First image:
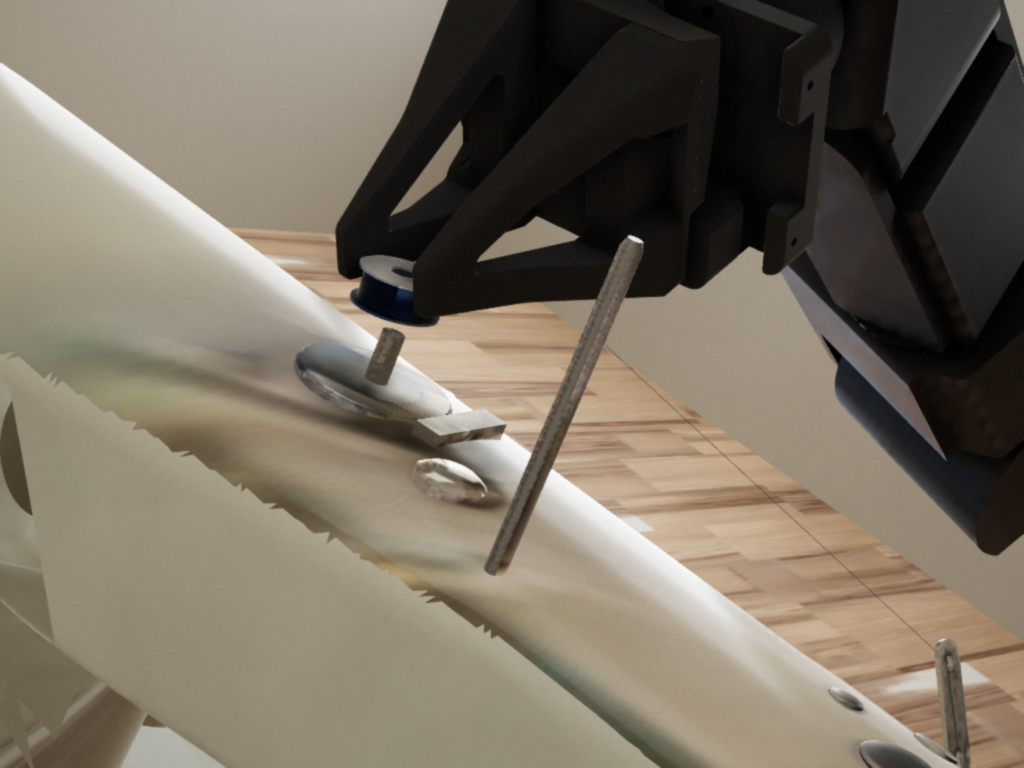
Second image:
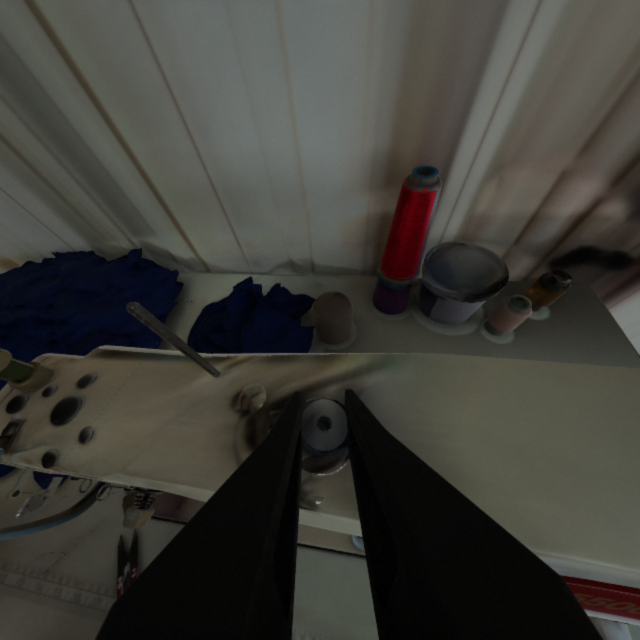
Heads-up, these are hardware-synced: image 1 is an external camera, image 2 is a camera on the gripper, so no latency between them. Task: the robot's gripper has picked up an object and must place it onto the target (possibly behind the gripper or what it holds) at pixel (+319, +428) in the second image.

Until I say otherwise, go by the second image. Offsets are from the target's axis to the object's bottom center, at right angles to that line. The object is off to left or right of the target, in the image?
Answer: Right
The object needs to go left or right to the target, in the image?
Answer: Left
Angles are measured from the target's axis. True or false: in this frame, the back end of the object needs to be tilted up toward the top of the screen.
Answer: False
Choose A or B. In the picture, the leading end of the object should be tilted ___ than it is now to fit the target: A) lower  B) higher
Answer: B
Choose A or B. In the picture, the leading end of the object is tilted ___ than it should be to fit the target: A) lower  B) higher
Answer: A
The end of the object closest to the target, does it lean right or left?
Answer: It leans left.
